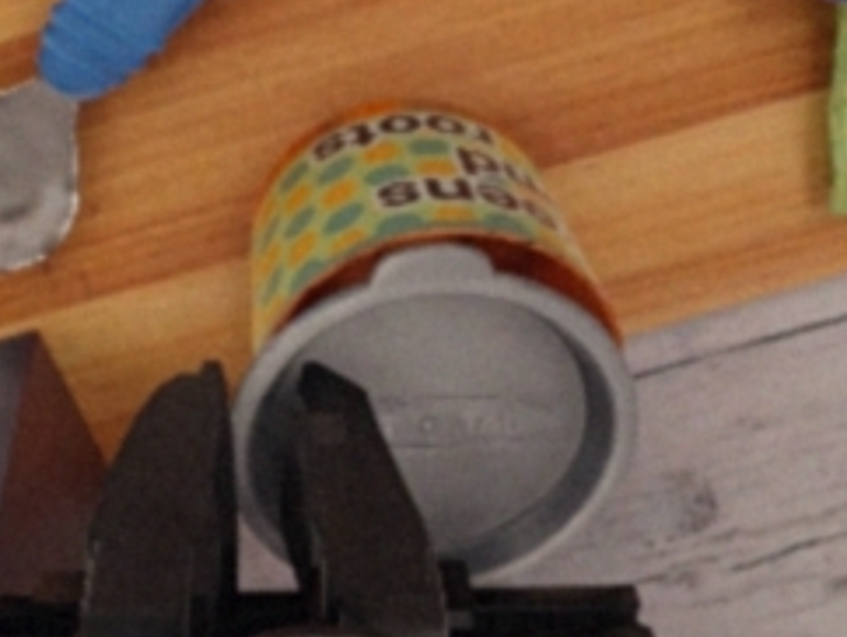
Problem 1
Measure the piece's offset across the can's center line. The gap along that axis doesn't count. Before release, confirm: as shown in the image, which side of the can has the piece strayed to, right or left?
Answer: Left
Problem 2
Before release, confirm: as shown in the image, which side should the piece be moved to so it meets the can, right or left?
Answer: Right
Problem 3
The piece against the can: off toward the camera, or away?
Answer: toward the camera
